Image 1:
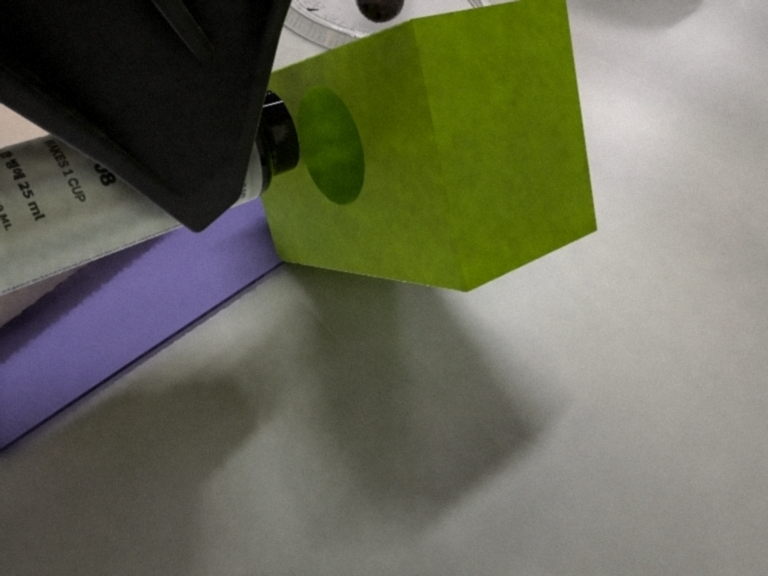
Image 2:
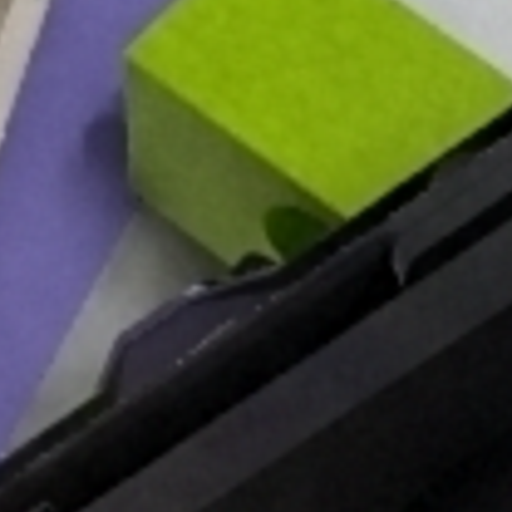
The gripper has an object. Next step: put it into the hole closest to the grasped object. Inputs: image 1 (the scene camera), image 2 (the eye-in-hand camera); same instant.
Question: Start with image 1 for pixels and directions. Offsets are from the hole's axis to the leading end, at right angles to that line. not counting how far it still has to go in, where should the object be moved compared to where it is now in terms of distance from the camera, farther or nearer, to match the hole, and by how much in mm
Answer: nearer, 0.7 mm

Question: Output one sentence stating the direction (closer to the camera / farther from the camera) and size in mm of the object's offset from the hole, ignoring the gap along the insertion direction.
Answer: The object is 0.7 mm farther from the camera.

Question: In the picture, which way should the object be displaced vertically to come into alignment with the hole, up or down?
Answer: Down

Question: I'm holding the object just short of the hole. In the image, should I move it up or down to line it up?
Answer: down

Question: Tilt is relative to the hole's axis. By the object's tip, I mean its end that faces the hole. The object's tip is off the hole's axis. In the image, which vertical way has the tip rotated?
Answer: Up
